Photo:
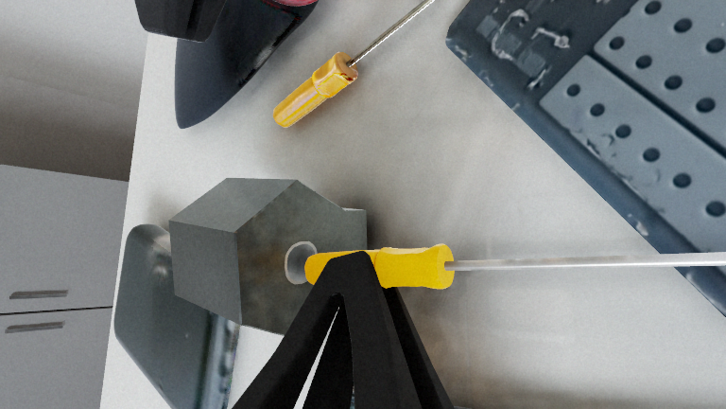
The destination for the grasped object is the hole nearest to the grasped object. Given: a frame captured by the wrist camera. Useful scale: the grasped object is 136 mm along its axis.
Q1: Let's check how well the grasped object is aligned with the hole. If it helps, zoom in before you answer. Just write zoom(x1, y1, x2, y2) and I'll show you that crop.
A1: zoom(260, 200, 440, 380)
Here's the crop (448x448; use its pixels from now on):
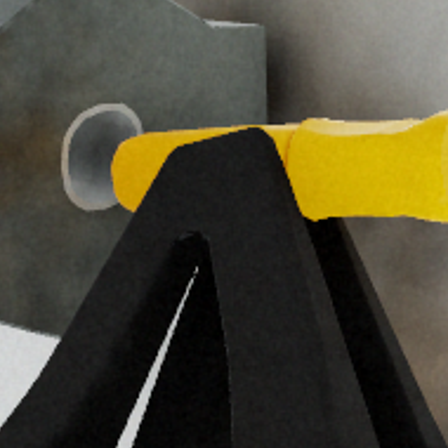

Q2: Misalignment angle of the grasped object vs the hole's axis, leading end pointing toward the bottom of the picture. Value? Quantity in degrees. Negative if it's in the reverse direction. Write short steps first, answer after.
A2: Leading end at [130, 173]
30 mm back along its center line: [308, 168]
If it were straight, that would be at [290, 212]
The difference has a component of 47.2 px toward the top of the picture
At about 8.09 px/mm, that's 47.2 / 8.09 = 5.8 mm
Its rear end leans asin(5.8 / 30) = 11° that way, so its leading end points toward the bottom of the picture
Answer: 11

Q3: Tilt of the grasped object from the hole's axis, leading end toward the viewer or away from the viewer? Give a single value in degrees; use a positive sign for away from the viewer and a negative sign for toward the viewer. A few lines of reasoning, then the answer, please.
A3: If it were straight, the grasped object would be seen about 43° from end-on
It's seen about 48° from end-on
Its rear end leans 48 - 43 = 5° away from the viewer, so its leading end points toward the viewer
Answer: -5

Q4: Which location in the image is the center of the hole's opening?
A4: [104, 156]

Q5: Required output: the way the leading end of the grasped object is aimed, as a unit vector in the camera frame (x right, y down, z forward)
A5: [-0.82, 0.11, 0.56]

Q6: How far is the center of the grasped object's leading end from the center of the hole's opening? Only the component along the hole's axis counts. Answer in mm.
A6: 6.7 mm

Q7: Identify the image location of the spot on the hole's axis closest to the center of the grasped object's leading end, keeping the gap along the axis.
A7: [134, 163]

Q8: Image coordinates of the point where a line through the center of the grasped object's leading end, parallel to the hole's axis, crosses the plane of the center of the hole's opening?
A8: [100, 166]

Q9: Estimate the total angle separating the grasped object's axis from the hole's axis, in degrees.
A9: 12 deg
